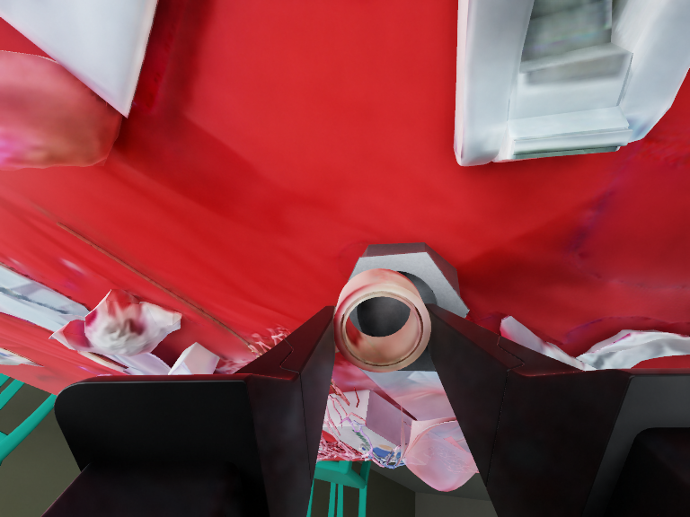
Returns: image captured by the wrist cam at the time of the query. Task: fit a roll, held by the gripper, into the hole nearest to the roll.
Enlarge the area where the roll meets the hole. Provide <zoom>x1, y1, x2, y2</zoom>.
<zoom>320, 210, 490, 380</zoom>
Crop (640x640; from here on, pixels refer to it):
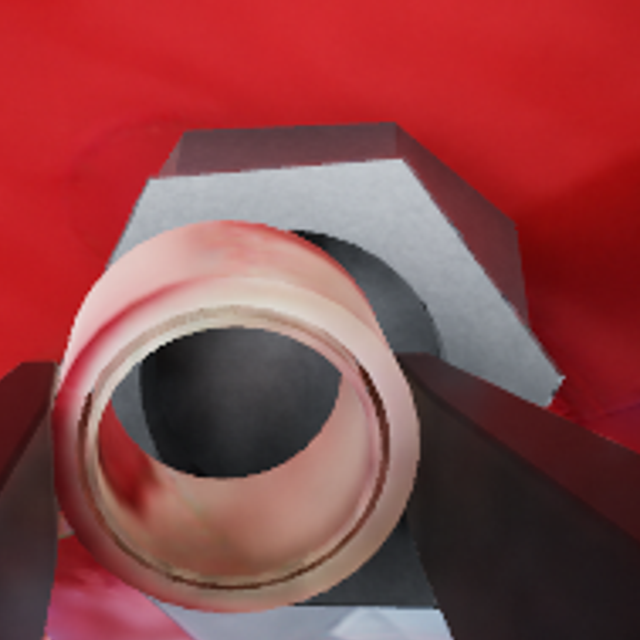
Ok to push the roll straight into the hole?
Not yet. Swing the roll's rear end 9 degrees left and 16 degrees toward the top of the picture, pivoting on its leading end. Shift the roll 7.1 mm right and 2.8 mm toward the bottom of the picture. Then push it straight in.
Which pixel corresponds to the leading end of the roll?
(223,371)
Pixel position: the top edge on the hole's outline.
(289,229)
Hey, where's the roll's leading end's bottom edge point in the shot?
(221,510)
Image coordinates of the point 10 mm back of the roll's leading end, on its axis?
(228,414)
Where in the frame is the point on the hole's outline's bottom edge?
(290,541)
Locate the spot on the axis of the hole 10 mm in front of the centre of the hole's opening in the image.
(285,402)
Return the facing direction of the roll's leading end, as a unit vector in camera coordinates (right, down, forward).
[0.07, -0.27, 0.96]
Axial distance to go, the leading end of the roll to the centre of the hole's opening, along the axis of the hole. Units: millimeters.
Unclear from nearly end-on: probably 0 to 13 mm. A side view would settle it.
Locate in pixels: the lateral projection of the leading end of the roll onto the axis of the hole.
(286,398)
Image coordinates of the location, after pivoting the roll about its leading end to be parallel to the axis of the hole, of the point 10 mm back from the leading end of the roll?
(212,387)
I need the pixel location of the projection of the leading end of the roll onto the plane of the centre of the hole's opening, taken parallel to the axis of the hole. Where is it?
(230,359)
